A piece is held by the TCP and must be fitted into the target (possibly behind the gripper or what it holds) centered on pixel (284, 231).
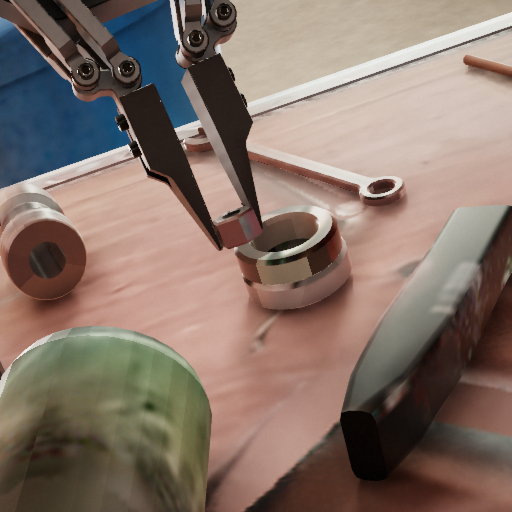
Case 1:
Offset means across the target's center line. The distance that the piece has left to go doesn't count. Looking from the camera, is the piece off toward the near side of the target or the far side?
Near side

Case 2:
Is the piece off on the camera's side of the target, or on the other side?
the camera's side

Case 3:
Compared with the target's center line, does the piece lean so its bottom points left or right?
Right

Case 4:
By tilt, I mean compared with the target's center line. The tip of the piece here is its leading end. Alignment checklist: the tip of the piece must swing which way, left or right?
left

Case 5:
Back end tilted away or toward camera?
away

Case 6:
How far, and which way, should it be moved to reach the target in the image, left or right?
15 mm right
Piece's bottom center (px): [242, 240]
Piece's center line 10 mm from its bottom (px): [231, 214]
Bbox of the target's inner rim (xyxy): [249, 212, 318, 251]
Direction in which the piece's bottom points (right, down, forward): [0.38, 0.89, 0.24]
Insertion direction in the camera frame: [0.26, 0.82, 0.50]
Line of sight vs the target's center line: 61°
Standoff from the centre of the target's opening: 5 mm
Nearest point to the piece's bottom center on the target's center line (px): [280, 218]
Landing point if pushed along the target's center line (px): [246, 253]
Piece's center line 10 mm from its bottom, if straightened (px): [234, 215]
